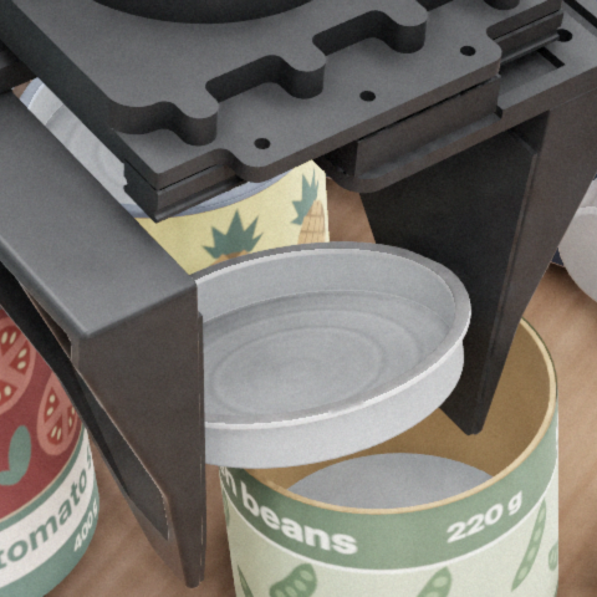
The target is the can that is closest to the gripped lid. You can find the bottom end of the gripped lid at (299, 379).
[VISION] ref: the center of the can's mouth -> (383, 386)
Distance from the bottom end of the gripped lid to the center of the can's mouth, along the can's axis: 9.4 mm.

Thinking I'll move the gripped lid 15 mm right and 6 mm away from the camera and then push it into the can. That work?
No. Swing the gripped lid's upper end 5° right and 14° towards the camera, pivoting on its bottom. Then make that move, and push it straight in.
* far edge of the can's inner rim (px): (373, 276)
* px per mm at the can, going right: 5.5
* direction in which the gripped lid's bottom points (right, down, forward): [0.15, 0.87, 0.46]
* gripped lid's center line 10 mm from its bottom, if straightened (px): (296, 338)
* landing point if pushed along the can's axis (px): (302, 417)
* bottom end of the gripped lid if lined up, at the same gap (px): (381, 349)
